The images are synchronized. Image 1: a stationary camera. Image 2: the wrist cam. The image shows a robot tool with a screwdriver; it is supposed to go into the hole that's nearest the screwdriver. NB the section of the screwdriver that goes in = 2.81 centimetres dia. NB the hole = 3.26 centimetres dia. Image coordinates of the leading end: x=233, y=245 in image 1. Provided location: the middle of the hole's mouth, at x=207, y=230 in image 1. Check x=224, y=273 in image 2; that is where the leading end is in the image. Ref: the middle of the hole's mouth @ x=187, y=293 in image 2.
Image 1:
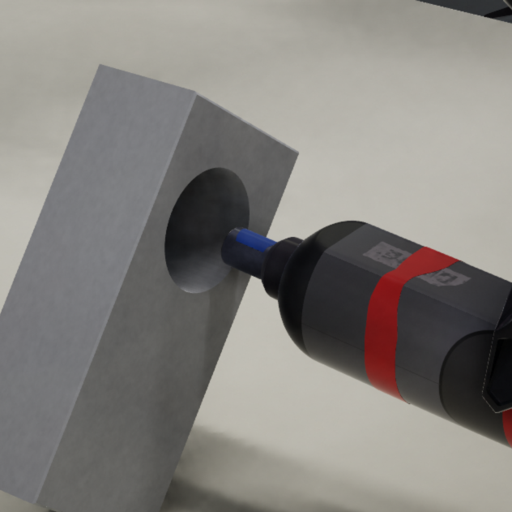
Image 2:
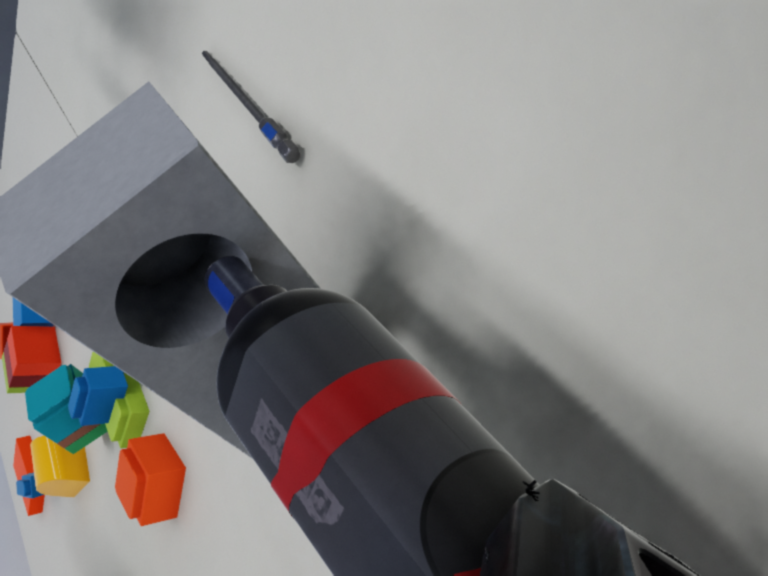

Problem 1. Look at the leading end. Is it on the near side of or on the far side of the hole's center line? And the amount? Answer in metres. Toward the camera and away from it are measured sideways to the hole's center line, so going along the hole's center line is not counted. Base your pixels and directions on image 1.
Far side, 0.009 m
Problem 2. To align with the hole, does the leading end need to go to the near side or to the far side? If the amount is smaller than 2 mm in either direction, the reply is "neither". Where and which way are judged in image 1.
Near side
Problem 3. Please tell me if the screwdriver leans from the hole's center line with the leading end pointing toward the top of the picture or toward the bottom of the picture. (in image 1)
Up
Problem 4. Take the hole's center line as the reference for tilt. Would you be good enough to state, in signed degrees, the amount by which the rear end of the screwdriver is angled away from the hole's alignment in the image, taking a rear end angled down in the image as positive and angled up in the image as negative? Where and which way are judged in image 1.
+4°
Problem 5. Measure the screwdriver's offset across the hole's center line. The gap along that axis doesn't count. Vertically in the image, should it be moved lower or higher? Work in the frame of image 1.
Higher
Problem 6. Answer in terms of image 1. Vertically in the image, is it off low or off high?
Low
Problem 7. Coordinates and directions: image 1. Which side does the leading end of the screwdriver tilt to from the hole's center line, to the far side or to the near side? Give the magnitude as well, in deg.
Near side, 3°
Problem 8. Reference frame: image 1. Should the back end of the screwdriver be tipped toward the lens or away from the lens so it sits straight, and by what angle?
Toward the lens, 3°
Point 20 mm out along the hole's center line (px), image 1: x=268, y=250
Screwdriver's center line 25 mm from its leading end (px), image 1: x=309, y=278
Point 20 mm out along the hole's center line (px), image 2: x=219, y=345
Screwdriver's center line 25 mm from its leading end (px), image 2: x=277, y=338
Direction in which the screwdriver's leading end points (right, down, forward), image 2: [-0.59, -0.56, 0.58]
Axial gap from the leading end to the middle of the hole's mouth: 0.002 m
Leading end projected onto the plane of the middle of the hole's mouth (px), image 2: x=220, y=268
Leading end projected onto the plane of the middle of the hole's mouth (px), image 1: x=227, y=243
